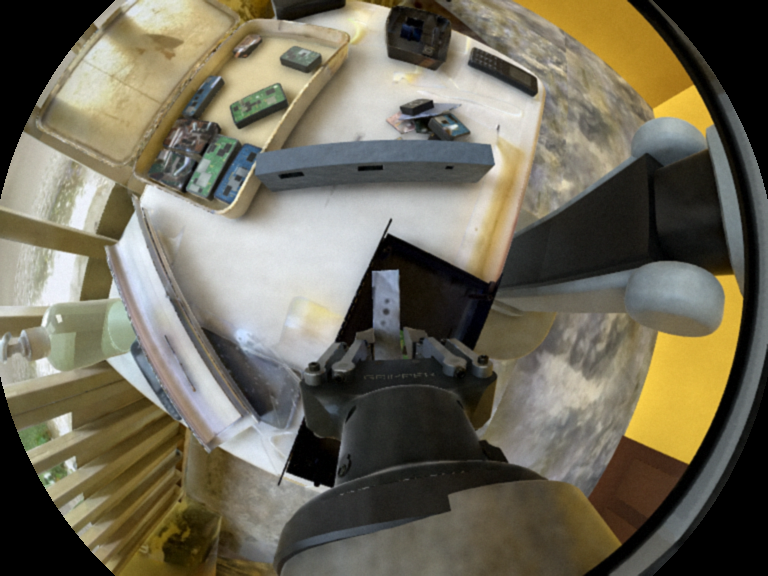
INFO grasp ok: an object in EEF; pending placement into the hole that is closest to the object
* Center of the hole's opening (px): (370, 168)
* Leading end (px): (385, 270)
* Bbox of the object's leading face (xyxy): [372, 269, 399, 272]
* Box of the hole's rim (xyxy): [357, 165, 383, 171]
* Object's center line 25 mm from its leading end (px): (387, 299)
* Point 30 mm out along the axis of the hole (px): (371, 196)
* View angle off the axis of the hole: 64°
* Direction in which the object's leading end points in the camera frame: [-0.05, -0.99, 0.11]
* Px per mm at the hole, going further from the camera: 0.4
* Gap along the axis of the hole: 100.1 mm
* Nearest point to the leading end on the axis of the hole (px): (376, 271)
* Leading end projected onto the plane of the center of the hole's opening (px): (379, 164)

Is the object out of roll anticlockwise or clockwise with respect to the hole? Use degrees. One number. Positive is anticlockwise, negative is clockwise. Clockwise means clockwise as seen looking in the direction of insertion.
0

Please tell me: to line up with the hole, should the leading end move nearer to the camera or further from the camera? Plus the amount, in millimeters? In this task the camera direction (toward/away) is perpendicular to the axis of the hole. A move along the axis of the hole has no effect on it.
Can't tell exactly from this view: probably between 0.0 mm and 10.0 mm further. I'd look again from closer, or from another side.

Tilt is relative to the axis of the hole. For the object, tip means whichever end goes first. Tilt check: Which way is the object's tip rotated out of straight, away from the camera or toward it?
The tip is rotated 6° away from the camera.

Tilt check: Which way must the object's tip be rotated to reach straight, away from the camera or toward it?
The tip must be rotated 6° toward the camera.
